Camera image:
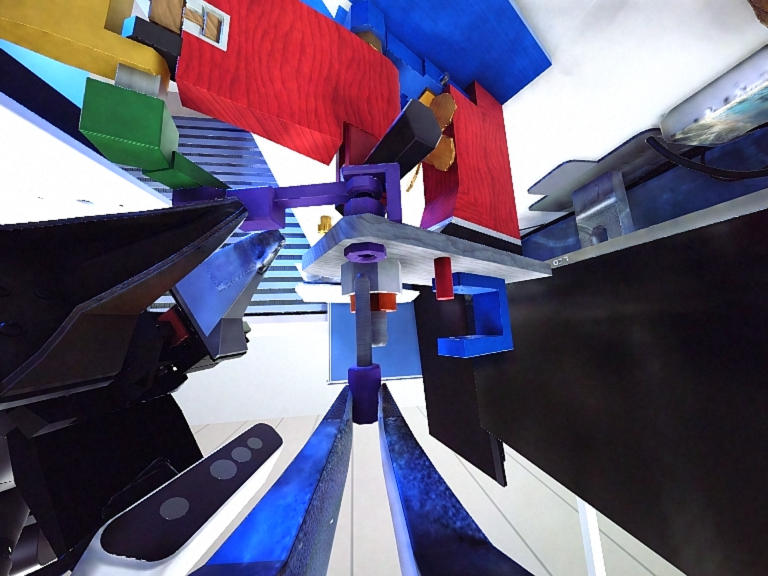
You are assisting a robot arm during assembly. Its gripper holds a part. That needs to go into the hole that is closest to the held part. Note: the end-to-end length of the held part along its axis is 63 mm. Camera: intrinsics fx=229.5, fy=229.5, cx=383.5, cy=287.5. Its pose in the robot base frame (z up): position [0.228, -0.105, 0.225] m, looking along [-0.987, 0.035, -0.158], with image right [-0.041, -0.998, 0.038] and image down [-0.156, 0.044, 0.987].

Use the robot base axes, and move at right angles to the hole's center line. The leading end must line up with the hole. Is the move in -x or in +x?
+x
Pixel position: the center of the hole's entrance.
(365, 257)
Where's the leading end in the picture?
(361, 274)
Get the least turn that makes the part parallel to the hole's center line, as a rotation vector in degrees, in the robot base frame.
[0, 1, 0]
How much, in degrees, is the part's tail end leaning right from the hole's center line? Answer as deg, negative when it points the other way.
+1
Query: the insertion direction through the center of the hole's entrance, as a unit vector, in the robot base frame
[0.00, 0.00, -1.00]
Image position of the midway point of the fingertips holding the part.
(366, 392)
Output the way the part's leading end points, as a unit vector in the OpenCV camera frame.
[-0.05, -0.99, 0.15]
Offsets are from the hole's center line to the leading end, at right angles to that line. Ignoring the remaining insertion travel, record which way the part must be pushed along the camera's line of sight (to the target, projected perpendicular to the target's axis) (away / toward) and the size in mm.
Toward, 5 mm
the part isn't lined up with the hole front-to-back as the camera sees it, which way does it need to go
forward, toward the camera
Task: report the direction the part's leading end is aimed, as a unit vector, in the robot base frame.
[0.01, 0.01, -1.00]
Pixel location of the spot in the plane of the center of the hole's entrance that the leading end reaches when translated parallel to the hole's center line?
(361, 260)
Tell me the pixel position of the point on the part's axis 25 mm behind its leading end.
(363, 328)
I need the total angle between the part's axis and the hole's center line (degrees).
1 degree
